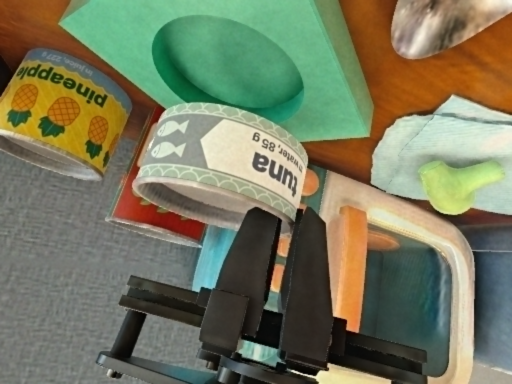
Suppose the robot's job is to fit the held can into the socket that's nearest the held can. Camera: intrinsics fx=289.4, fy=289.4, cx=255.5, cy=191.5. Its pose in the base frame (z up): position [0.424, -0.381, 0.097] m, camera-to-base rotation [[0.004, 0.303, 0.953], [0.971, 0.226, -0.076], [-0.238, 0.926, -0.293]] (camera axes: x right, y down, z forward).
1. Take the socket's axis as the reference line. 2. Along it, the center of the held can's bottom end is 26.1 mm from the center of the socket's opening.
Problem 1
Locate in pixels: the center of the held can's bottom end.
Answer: [233, 148]
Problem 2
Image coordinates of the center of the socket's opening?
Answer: [228, 83]
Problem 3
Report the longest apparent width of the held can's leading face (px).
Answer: 154
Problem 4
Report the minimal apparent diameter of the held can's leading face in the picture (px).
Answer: 65
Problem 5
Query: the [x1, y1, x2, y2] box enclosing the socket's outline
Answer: [152, 15, 303, 126]
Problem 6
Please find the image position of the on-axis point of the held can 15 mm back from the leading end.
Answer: [224, 179]
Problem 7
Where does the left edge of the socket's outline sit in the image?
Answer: [152, 55]
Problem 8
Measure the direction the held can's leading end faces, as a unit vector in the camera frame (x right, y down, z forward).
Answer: [0.23, -0.93, 0.29]
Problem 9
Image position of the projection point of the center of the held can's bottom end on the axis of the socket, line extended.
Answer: [211, 135]
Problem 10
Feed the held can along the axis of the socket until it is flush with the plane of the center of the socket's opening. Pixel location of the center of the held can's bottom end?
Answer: [248, 99]
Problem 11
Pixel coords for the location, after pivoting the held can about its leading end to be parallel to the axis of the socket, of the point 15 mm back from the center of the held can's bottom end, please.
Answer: [224, 179]
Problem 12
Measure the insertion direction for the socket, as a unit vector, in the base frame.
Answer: [0.00, 0.00, -1.00]
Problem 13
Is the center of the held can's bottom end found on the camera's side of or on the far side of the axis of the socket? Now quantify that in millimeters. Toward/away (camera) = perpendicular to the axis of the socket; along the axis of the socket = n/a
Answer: 5.9 mm to the far side
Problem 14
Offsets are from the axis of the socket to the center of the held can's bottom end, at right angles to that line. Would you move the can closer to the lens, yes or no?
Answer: Yes
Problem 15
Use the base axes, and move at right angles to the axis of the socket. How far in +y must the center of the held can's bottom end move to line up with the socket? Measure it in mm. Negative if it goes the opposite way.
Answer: -8.9
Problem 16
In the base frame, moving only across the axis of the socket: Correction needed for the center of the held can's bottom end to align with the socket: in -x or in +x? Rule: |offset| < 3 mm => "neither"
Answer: -x
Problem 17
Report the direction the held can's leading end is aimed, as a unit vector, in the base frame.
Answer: [0.00, 0.00, -1.00]
